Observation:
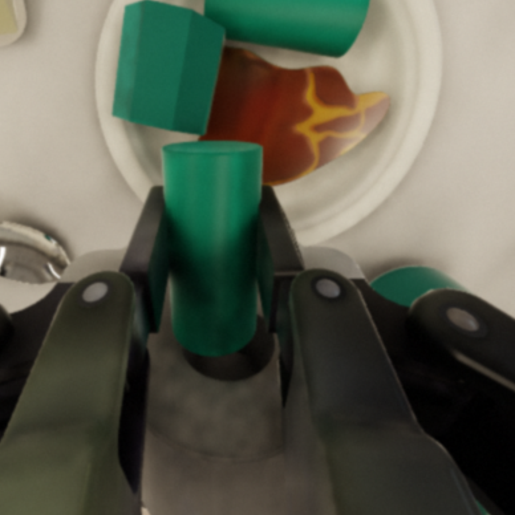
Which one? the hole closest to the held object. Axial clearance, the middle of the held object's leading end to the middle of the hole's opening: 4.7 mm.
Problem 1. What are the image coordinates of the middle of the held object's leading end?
(214, 321)
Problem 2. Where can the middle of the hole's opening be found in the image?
(227, 336)
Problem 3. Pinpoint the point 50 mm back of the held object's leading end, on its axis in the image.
(212, 178)
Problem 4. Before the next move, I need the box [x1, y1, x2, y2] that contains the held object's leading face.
[172, 294, 256, 357]
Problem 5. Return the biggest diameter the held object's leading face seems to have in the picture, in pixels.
84 px
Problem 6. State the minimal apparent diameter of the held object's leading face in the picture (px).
63 px
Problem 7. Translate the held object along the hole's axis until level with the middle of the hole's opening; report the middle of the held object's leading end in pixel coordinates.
(214, 332)
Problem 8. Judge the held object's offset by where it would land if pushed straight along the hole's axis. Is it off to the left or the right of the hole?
left
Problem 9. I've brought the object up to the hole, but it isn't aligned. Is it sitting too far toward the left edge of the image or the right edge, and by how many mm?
The left edge, 4 mm
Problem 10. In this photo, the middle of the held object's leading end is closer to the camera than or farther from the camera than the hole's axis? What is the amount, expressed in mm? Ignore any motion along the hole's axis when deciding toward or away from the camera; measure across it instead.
farther, 2 mm
